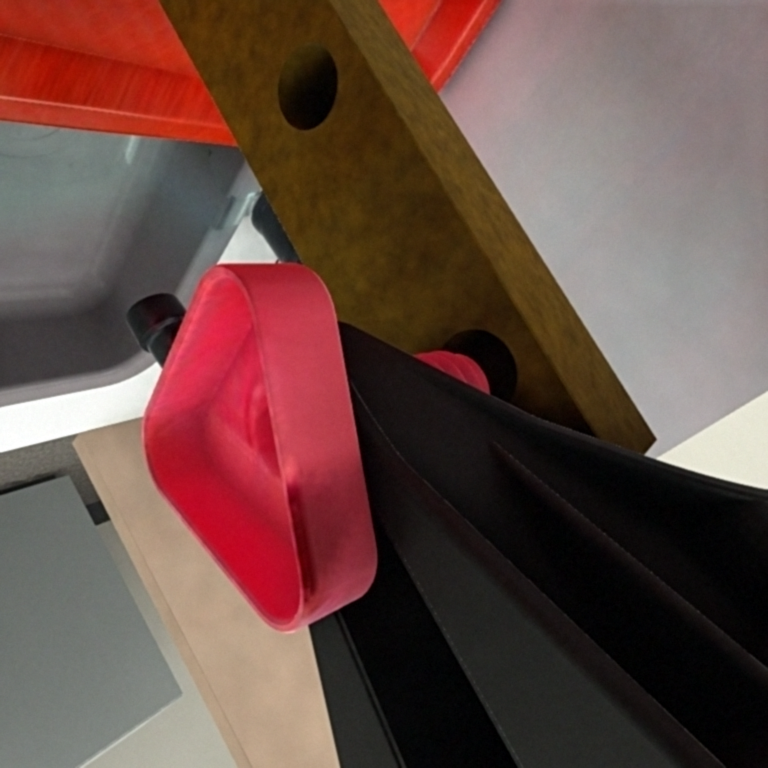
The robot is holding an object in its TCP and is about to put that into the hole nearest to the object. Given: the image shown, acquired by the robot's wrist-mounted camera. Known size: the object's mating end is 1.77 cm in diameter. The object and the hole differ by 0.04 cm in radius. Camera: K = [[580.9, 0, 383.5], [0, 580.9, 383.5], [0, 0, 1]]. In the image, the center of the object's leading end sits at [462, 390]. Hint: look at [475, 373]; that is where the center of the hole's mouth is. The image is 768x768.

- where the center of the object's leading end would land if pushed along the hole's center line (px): [469, 388]
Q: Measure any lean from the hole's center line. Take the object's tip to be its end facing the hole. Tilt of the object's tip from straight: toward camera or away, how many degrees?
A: Toward, 10°
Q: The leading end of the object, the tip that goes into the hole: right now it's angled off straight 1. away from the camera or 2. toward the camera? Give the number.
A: 2
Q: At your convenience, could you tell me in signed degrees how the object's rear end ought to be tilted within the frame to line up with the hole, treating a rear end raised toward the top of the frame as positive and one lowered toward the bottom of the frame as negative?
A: -4°
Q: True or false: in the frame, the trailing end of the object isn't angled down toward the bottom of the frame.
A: True
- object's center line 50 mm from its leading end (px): [249, 442]
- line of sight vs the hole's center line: 28°
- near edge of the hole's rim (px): [514, 359]
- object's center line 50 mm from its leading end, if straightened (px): [290, 454]
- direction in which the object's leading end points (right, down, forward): [0.72, -0.15, 0.68]
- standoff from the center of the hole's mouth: 3.3 mm
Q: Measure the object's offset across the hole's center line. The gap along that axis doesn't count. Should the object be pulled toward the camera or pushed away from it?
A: pulled
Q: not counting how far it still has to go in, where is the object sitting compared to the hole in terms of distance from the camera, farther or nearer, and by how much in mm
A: farther, 2.3 mm
